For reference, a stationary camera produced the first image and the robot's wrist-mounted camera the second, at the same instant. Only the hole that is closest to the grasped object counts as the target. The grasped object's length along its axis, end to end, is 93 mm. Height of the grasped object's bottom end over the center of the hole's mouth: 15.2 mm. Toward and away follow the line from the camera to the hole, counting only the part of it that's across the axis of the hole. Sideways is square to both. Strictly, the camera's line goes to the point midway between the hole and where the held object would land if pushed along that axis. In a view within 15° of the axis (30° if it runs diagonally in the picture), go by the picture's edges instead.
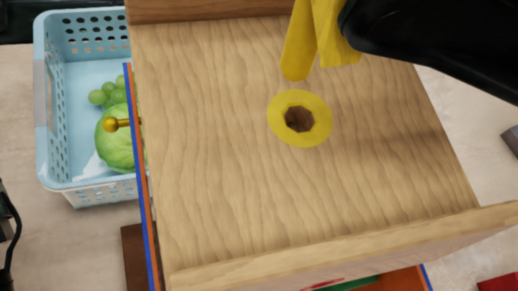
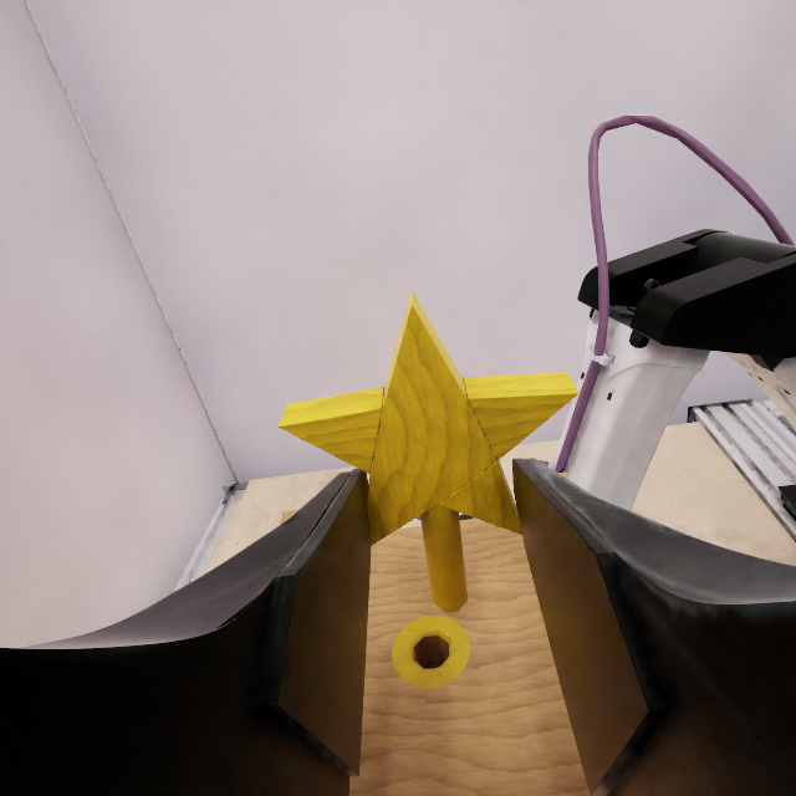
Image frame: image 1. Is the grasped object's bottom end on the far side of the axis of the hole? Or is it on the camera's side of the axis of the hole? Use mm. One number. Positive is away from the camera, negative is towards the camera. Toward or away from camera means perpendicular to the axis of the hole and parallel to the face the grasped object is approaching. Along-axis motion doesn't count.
4.8
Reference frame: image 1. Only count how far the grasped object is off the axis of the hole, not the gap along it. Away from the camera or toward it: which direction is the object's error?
Away from the camera.
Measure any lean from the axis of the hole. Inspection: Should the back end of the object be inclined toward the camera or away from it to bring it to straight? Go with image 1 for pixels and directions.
The back end should be inclined 2° toward the camera.
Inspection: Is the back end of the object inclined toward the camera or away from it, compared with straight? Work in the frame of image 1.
The back end is inclined 2° away from the camera.
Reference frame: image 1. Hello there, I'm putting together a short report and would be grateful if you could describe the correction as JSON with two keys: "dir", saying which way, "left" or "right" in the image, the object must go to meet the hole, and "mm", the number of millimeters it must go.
{"dir": "right", "mm": 8.2}
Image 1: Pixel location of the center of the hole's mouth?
(300, 117)
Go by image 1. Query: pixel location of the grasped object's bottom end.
(293, 72)
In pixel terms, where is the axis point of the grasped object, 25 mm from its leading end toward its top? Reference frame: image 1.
(311, 15)
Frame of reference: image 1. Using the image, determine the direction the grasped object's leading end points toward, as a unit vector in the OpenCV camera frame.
[-0.13, 0.51, 0.85]
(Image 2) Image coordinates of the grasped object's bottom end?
(450, 602)
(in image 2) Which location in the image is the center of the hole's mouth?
(430, 649)
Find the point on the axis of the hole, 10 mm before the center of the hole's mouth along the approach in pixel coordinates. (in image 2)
(424, 627)
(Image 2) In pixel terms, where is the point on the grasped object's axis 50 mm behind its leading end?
(432, 461)
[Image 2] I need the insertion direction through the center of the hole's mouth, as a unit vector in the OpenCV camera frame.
[0.20, 0.86, 0.48]
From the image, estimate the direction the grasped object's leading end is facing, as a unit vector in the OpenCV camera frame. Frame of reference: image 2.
[0.14, 0.88, 0.46]
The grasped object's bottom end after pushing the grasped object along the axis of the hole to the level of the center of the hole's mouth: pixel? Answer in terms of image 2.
(458, 635)
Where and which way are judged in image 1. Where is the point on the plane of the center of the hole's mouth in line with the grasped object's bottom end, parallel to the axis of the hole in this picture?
(283, 97)
